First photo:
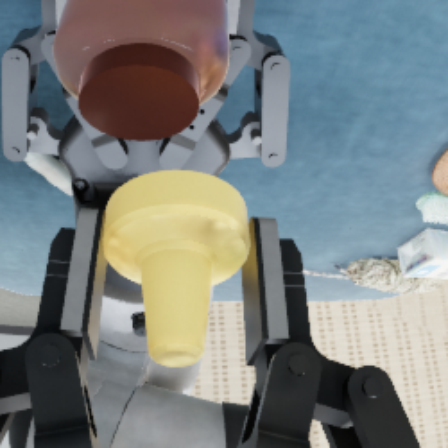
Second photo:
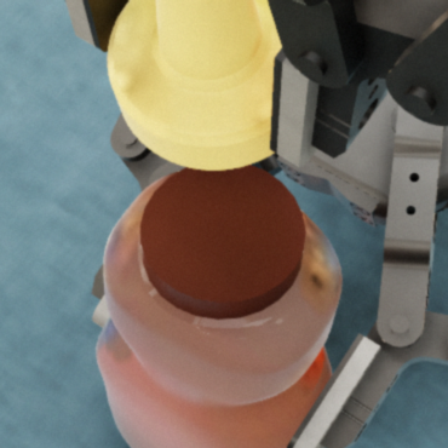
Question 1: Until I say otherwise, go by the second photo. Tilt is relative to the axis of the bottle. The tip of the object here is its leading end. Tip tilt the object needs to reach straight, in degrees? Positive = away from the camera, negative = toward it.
-9°
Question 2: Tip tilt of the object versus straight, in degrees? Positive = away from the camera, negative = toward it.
+9°
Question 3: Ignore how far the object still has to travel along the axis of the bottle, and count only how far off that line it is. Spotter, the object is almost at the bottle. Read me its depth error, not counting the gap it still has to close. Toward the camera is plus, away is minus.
-18.9 mm
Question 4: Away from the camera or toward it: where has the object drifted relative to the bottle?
Away from it
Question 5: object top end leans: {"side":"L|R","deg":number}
{"side":"L","deg":4}
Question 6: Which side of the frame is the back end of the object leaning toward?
Left
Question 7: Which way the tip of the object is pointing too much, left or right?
It points too much to the right.
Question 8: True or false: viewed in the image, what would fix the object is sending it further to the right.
True
